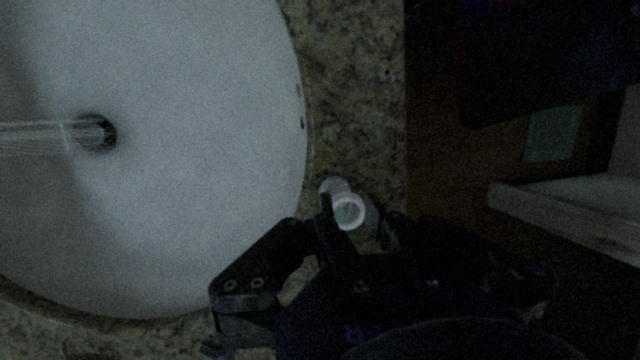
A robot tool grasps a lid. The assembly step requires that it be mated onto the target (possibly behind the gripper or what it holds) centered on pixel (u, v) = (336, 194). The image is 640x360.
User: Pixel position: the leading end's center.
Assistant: (345, 209)
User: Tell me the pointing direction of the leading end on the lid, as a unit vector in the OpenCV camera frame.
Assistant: [-0.06, -0.35, 0.94]
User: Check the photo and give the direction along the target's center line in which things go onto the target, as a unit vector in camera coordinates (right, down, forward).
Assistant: [-0.13, -0.24, 0.96]
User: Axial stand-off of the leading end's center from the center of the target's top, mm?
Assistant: Unclear at this size: about 19 to 40 mm. A closer look would settle it.
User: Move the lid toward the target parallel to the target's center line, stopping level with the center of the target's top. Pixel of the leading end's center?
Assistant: (338, 199)
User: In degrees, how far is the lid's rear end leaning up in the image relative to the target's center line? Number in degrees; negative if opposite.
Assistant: -6
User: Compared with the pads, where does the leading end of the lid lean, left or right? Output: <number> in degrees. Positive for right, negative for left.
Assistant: 0
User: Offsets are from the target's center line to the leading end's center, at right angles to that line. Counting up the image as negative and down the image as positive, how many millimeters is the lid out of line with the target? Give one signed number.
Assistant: +4.8 mm
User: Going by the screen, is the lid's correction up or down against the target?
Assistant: The correction is up on the screen.
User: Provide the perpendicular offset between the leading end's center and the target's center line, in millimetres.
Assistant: 5.4 mm
